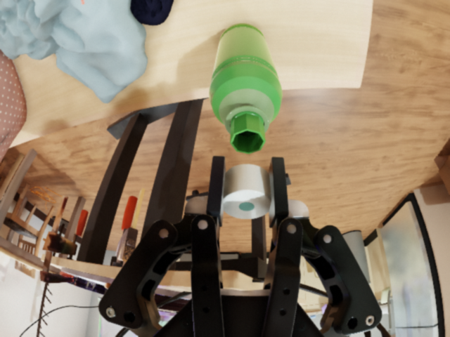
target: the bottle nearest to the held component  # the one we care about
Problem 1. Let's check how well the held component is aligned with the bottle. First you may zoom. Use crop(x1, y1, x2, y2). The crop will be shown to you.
crop(160, 110, 310, 260)
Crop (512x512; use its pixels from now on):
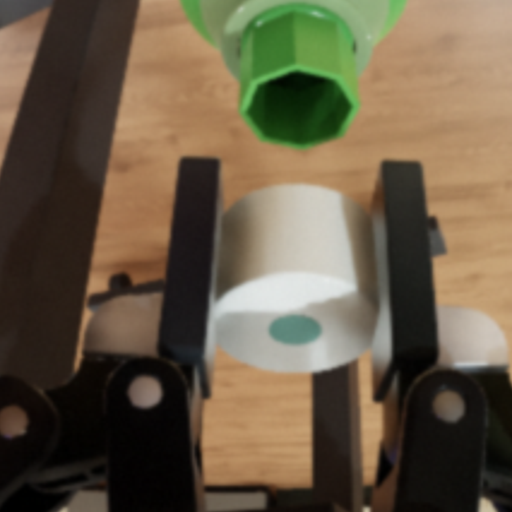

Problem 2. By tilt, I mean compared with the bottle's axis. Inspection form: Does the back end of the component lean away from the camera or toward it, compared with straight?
The back end leans 6° toward the camera.

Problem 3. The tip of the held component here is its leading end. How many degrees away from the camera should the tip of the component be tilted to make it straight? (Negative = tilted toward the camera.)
-6°

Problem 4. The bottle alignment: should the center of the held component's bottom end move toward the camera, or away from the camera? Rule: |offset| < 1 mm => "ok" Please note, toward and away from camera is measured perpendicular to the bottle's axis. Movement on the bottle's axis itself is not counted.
toward

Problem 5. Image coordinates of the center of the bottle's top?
(299, 109)

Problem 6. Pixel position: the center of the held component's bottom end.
(295, 238)

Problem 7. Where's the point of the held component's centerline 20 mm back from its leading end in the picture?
(295, 327)

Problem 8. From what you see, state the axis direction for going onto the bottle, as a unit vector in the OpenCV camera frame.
[0.04, -0.79, 0.61]

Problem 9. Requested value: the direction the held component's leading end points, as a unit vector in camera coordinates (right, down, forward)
[0.07, -0.72, 0.69]

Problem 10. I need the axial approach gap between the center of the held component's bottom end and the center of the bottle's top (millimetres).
27.0 mm

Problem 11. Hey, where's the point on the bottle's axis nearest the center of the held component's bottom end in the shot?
(302, 217)

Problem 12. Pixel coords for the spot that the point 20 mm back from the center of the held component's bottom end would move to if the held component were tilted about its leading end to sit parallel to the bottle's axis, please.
(297, 333)

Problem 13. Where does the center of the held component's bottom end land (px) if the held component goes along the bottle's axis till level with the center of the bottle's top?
(293, 132)
